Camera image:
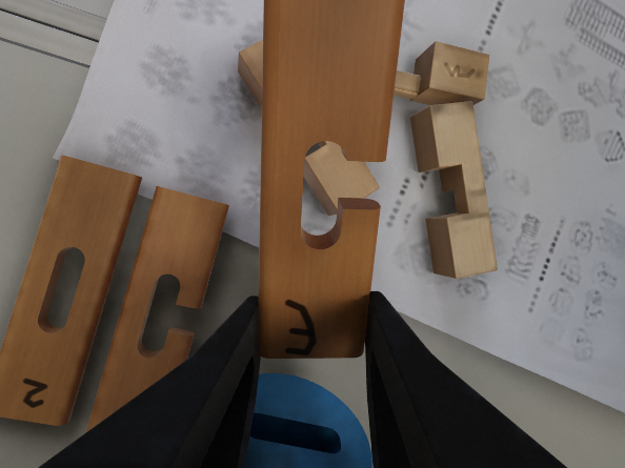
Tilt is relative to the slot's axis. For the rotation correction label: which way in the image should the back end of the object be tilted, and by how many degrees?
Right, 15.0°
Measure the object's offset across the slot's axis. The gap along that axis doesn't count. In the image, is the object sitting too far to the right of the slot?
No
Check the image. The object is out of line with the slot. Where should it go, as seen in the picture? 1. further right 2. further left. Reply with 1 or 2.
1
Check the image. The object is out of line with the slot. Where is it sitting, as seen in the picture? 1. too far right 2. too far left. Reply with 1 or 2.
2
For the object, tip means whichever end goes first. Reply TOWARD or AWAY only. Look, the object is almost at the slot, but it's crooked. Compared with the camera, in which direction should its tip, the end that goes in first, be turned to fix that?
TOWARD
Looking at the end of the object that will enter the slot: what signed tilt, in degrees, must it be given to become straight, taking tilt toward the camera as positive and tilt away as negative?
4.5°
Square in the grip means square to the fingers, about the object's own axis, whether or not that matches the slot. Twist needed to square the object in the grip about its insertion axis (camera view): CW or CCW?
CW
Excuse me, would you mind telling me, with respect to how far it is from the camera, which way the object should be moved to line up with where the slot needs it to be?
Farther from the camera
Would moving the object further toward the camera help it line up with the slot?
No
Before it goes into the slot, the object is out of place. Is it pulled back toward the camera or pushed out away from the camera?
Pulled back
